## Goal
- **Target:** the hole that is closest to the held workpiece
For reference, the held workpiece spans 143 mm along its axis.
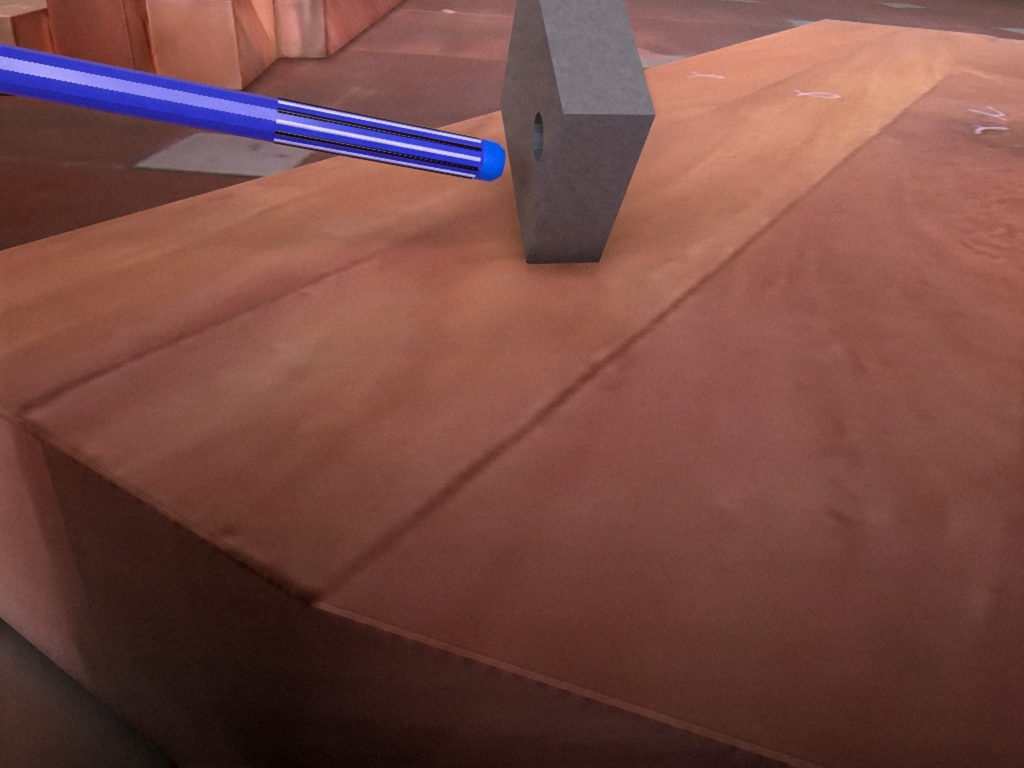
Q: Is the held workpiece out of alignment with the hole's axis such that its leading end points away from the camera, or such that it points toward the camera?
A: Away
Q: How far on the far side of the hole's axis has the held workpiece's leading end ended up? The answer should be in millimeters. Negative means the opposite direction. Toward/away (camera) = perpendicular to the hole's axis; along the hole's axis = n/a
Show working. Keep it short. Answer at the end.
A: Leading end at [500, 163], hole at [538, 137]
Gap along the axis ≈ 6.4 mm
Pushed straight in, it lands at [537, 163]
Its miss has a component of 0.6 px away from the camera
Scale that way ≈ 1.26 px/mm
Offset = 0.6 / 1.26 = 0.5 mm
=> +0.5
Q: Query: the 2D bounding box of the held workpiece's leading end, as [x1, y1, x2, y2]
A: [493, 143, 507, 183]
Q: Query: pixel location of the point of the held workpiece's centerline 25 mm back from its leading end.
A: [353, 135]
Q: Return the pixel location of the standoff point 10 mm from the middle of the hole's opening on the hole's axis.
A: [479, 137]
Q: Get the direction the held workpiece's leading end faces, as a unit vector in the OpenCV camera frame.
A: [0.94, 0.09, 0.34]
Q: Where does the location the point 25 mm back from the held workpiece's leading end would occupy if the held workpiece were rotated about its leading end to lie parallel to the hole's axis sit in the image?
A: [350, 163]
